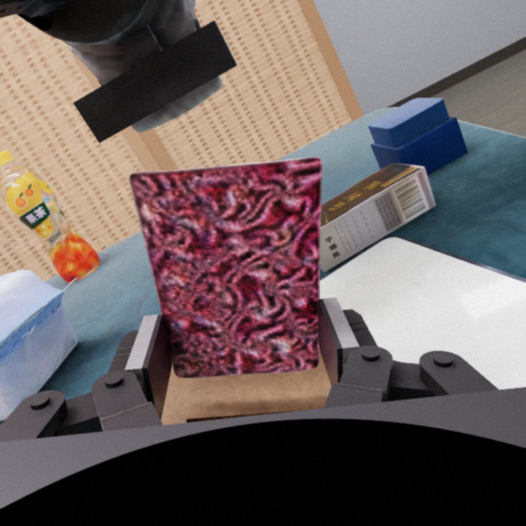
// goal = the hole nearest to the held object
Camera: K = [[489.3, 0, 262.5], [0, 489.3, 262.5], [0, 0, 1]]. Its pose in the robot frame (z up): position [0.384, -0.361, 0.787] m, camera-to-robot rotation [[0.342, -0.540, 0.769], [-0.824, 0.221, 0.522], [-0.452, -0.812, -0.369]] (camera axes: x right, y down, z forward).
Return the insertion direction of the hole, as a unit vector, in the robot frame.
[0.00, 0.44, -0.90]

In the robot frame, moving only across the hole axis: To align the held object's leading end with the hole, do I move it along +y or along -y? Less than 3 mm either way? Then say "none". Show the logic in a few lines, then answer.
Move right ≈ 5.5 mm, along [0.41, -0.82, -0.40]
Move farther from the camera ≈ -14.2 mm, along [0.91, 0.37, 0.18]
y: 5.5 × -0.82 + -14.2 × 0.37 = -9.8 mm
Final answer: -y

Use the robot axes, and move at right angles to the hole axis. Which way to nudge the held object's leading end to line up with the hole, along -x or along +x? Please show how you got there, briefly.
Move right ≈ 5.5 mm, along [0.41, -0.82, -0.40]
Move farther from the camera ≈ -14.2 mm, along [0.91, 0.37, 0.18]
x: 5.5 × 0.41 + -14.2 × 0.91 = -10.7 mm
Final answer: -x

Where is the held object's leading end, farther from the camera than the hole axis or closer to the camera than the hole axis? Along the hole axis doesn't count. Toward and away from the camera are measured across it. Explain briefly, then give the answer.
Leading end at (247, 373), hole at (265, 420)
Gap along the axis ≈ 10.8 mm
Pushed straight in, it lands at (249, 392)
Its miss has a component of 29.0 px farther from the camera
Scale that way ≈ 2.05 px/mm
Offset = 29.0 / 2.05 = 14.1 mm
Final answer: Farther

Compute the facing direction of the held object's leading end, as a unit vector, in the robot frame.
[0.02, 0.43, -0.90]

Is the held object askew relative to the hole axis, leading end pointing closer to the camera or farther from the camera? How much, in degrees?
Farther, 1°

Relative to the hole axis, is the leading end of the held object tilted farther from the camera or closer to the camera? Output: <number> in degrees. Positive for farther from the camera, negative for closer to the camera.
1

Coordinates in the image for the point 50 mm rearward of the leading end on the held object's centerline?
(236, 270)

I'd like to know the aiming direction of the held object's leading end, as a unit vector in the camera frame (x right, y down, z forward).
[0.06, 0.82, 0.58]

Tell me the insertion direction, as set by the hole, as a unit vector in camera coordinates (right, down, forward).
[0.04, 0.83, 0.56]

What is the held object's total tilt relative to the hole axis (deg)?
1°
